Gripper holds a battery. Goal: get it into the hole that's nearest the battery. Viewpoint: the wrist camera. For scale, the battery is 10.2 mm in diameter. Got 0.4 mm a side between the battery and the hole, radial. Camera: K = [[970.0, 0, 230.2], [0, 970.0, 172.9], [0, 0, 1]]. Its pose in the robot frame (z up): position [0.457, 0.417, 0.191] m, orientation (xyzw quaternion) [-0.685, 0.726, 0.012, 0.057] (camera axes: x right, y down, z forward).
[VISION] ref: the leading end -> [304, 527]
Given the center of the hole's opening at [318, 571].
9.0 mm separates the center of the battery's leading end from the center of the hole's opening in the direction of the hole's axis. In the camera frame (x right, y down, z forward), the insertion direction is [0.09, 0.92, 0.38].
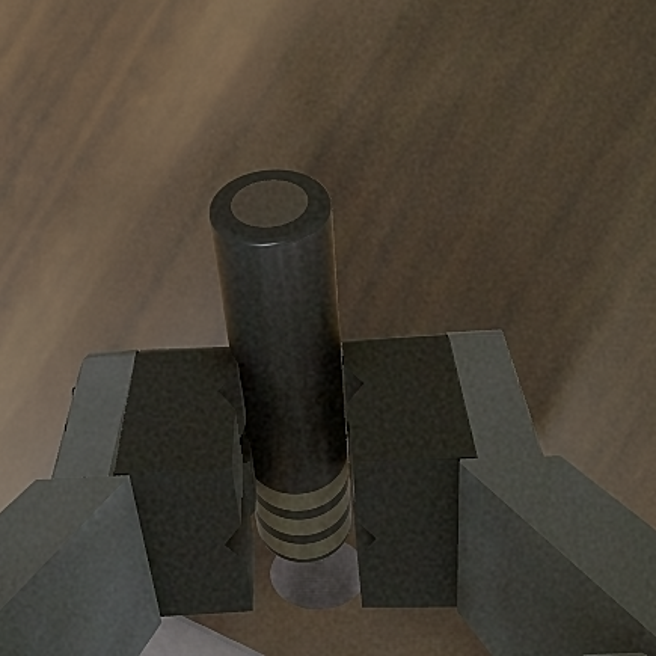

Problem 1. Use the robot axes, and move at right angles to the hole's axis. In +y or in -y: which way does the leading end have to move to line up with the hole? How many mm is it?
1 mm -y
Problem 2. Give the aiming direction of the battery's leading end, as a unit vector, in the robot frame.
[-0.78, 0.00, -0.63]
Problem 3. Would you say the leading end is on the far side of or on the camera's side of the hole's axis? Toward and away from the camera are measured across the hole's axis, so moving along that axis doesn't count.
Camera's side
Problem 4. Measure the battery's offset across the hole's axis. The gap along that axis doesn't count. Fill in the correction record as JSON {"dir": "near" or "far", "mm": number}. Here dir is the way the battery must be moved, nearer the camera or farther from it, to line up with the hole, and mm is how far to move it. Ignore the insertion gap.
{"dir": "far", "mm": 3}
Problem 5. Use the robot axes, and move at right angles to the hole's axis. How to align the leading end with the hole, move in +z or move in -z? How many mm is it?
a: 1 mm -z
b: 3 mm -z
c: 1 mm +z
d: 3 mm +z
b
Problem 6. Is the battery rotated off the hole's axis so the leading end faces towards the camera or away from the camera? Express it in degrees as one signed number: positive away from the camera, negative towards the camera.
13
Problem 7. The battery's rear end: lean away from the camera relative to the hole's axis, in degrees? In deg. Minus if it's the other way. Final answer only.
-13
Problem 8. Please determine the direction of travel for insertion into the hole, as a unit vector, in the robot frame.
[-0.90, 0.00, -0.44]
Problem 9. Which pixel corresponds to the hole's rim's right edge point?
[366, 568]
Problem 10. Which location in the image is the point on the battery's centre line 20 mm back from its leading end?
[291, 403]
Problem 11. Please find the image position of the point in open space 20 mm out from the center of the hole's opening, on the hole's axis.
[307, 428]
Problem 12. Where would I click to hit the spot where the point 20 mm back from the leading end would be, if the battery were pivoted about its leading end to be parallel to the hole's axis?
[292, 372]
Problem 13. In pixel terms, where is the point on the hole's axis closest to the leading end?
[313, 509]
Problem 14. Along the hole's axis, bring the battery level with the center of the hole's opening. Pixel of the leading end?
[310, 590]
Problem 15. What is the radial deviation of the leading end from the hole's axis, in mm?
3
